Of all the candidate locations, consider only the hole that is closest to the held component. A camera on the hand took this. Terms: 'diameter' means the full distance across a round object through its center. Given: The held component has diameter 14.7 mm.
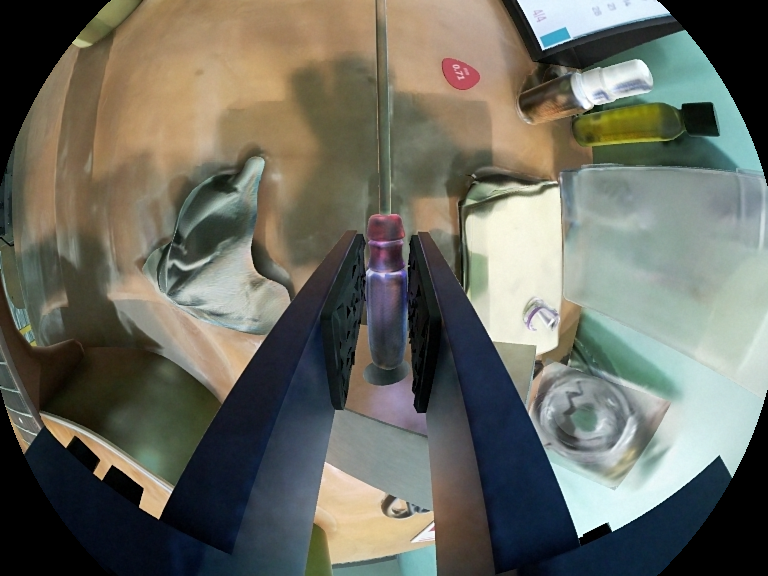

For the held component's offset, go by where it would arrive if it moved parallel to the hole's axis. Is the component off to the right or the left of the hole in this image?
The right
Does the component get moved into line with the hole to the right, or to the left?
left
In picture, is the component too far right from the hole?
Yes
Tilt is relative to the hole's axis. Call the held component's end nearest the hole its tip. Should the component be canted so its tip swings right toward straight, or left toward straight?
Right
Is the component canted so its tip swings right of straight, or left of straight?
Left
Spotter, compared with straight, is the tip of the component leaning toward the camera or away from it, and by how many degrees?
Away from the camera, 3°
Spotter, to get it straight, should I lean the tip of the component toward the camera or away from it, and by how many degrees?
Toward the camera, 3°
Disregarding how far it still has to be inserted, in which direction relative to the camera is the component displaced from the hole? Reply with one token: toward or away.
toward
